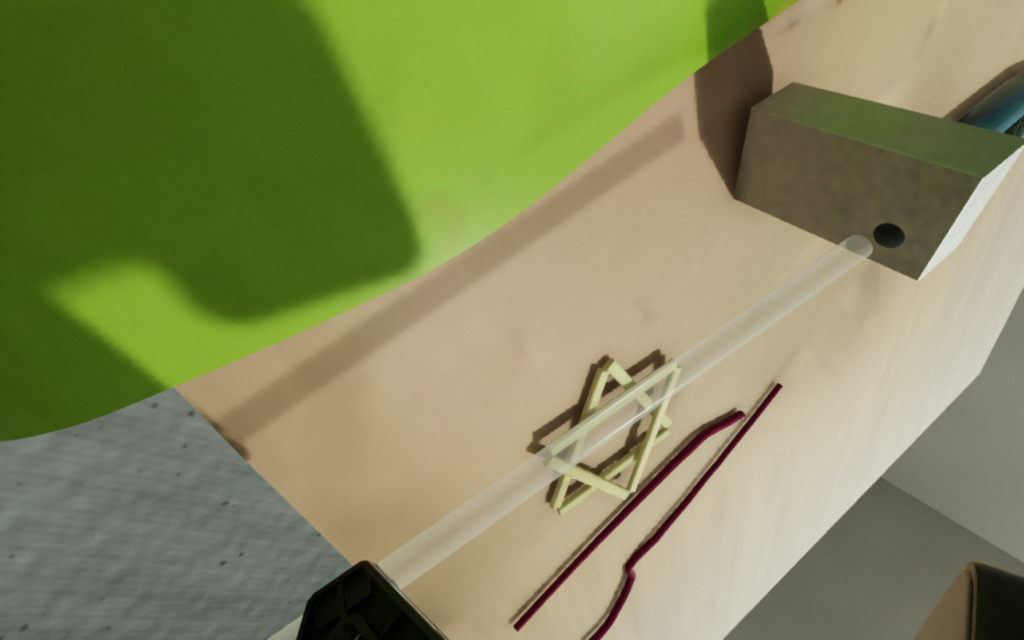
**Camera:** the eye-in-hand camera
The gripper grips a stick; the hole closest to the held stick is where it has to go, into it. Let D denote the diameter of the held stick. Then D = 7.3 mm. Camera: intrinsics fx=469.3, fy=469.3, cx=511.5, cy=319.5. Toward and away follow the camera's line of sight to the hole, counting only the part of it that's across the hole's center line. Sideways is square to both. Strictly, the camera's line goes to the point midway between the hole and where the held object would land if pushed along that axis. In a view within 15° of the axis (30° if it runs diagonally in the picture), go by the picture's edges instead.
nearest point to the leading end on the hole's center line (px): [865, 254]
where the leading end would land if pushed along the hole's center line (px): [881, 228]
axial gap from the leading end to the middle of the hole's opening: 10.9 mm
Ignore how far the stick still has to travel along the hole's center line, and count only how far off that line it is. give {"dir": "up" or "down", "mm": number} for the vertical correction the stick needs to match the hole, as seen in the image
{"dir": "down", "mm": 2.8}
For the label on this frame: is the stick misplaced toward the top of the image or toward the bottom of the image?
Top
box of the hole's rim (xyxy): [873, 223, 904, 247]
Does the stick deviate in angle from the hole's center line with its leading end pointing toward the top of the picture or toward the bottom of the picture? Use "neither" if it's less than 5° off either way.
neither
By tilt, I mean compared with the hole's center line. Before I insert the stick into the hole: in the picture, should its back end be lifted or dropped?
Dropped
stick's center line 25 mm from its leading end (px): [797, 290]
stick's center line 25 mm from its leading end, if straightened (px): [803, 291]
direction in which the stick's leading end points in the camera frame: [0.83, -0.51, 0.21]
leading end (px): [859, 246]
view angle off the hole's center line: 39°
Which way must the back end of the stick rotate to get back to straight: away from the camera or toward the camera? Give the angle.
Toward the camera, 3°
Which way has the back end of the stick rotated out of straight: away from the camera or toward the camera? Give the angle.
Away from the camera, 3°
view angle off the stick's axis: 43°
